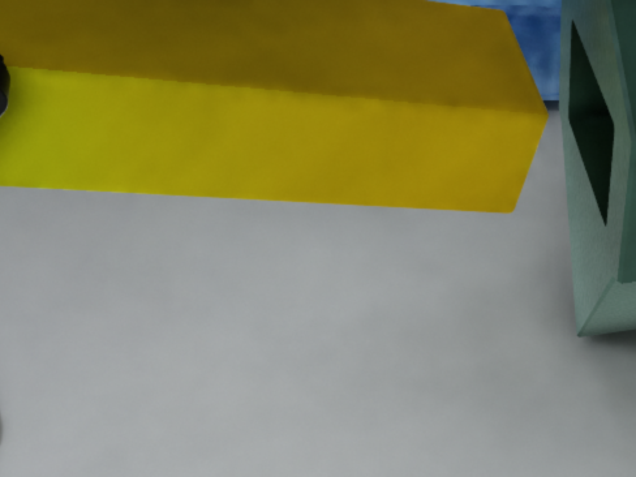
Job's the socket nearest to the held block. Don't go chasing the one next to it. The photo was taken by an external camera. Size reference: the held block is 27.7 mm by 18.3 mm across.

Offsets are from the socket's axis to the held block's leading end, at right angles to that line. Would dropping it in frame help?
Yes
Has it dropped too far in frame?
No
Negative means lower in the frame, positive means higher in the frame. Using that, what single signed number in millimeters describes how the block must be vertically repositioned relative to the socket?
-3 mm
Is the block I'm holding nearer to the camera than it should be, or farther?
It's nearer than it should be.
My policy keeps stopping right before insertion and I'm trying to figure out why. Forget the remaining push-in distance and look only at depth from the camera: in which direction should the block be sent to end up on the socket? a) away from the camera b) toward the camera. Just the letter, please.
a
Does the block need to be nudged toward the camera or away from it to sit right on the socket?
Away from it
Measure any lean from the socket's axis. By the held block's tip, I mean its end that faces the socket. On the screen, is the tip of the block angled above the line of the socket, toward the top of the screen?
No
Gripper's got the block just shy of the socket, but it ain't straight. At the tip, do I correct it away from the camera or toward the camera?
Toward
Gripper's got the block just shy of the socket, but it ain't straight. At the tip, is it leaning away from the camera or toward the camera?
Away
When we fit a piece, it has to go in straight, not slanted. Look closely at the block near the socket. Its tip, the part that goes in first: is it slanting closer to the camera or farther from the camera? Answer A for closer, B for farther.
B
